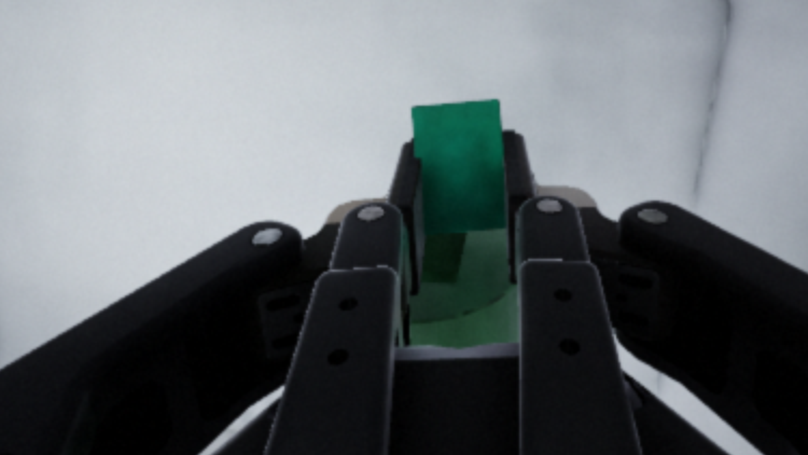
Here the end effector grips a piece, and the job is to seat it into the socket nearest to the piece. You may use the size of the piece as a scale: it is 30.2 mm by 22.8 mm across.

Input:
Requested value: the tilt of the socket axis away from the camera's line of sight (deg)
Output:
59.1
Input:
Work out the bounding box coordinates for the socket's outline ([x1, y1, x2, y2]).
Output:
[360, 217, 469, 283]
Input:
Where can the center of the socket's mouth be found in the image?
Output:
(420, 246)
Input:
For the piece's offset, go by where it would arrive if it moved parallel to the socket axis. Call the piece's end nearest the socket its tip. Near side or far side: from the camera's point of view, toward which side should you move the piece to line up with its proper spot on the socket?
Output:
Far side
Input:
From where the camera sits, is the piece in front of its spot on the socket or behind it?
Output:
in front
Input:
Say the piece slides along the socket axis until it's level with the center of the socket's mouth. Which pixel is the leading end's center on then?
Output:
(467, 255)
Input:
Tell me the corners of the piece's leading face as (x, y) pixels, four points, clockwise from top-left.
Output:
(432, 211), (505, 205), (511, 228), (420, 236)
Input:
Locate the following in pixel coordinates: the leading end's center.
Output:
(467, 219)
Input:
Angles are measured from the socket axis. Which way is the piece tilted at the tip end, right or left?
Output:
Right
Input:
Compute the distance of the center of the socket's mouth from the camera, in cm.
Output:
15.8 cm
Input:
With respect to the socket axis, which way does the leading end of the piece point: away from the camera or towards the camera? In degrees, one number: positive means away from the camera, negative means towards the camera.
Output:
-16.5
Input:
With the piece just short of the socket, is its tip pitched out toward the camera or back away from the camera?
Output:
Out toward the camera
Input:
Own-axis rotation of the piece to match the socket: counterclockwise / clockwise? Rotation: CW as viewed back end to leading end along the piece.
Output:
Clockwise
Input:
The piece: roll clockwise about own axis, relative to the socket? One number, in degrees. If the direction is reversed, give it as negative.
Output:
-5.5
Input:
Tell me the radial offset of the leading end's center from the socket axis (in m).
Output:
0.0146
